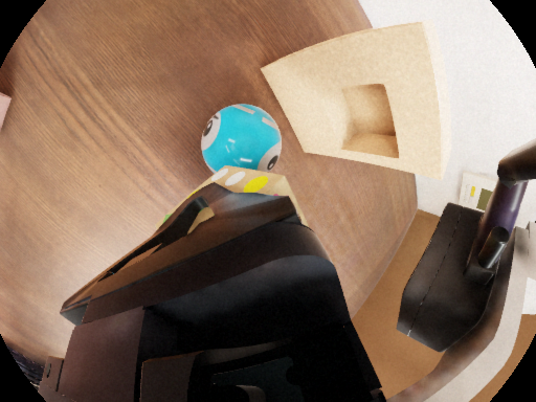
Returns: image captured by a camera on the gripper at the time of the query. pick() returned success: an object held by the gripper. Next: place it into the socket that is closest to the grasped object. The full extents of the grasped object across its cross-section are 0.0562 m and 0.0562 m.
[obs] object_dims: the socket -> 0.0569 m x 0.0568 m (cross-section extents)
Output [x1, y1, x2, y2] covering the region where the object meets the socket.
[160, 0, 420, 260]
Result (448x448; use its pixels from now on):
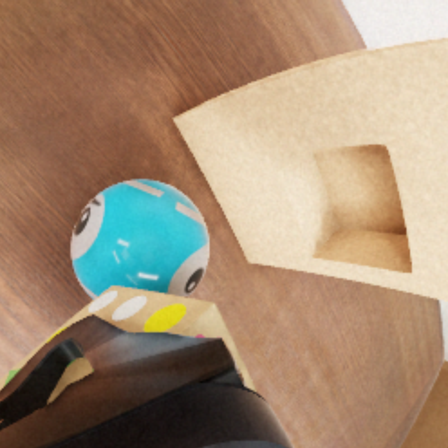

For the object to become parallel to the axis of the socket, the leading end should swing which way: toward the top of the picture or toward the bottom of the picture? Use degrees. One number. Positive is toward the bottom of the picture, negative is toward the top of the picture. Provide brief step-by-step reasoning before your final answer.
Leading end at [193, 358]
10 mm back along its center line: [172, 379]
If it were straight, that would be at [172, 379]
The difference has a component of 0.2 px toward the top of the picture
At about 3.15 px/mm, that's 0.2 / 3.15 = 0.1 mm
Its rear end leans asin(0.1 / 10) = 1° that way, so its leading end points toward the bottom of the picture
=> -1

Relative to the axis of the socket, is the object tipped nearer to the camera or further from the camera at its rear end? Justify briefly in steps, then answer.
If it were straight, the object would be seen about 76° from end-on
It's seen about 70° from end-on
Its rear end leans 76 - 70 = 6° nearer to the camera, so its leading end points further from the camera
=> Nearer

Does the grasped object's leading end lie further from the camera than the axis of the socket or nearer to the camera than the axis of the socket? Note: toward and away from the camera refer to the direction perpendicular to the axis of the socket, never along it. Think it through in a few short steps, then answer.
Leading end at [193, 358], socket at [343, 210]
Gap along the axis ≈ 89.3 mm
Pushed straight in, it lands at [336, 216]
Its miss has a component of 8.7 px further from the camera
Scale that way ≈ 1.62 px/mm
Offset = 8.7 / 1.62 = 5.4 mm
=> Further
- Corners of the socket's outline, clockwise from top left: [270, 155], [386, 143], [413, 274], [310, 257]
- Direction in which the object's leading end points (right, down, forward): [0.68, -0.64, 0.35]
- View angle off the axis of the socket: 43°
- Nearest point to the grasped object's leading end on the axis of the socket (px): [197, 356]
